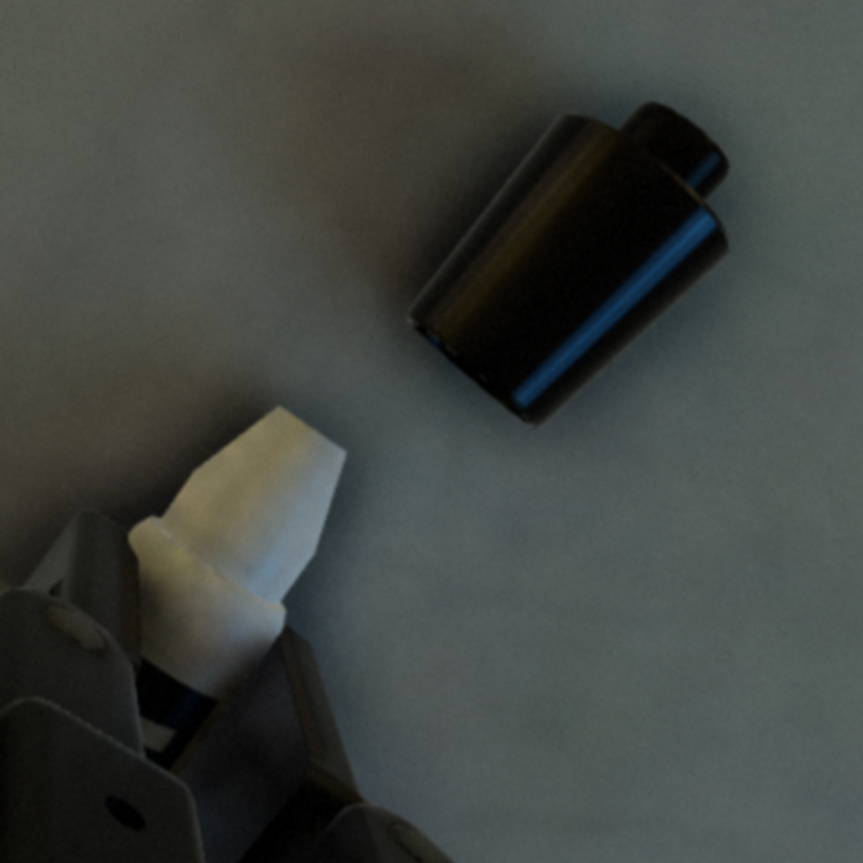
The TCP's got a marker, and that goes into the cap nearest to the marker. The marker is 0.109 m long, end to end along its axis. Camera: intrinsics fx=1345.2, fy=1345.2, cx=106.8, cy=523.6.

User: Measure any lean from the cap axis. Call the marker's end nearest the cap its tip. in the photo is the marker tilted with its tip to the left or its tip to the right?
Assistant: left
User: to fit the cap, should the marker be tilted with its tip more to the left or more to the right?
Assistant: right
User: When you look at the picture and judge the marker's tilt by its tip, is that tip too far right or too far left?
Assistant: The tip is too far left.
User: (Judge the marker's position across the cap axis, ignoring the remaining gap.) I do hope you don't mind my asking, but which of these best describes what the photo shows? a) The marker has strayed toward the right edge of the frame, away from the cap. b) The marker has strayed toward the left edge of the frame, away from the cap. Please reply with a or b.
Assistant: b
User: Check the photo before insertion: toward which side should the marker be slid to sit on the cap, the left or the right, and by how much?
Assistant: The right, 8 mm
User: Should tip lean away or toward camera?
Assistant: toward
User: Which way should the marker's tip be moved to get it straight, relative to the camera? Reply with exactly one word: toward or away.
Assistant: toward
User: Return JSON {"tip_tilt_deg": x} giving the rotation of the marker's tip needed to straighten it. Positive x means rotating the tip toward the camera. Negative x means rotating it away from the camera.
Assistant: {"tip_tilt_deg": 3}
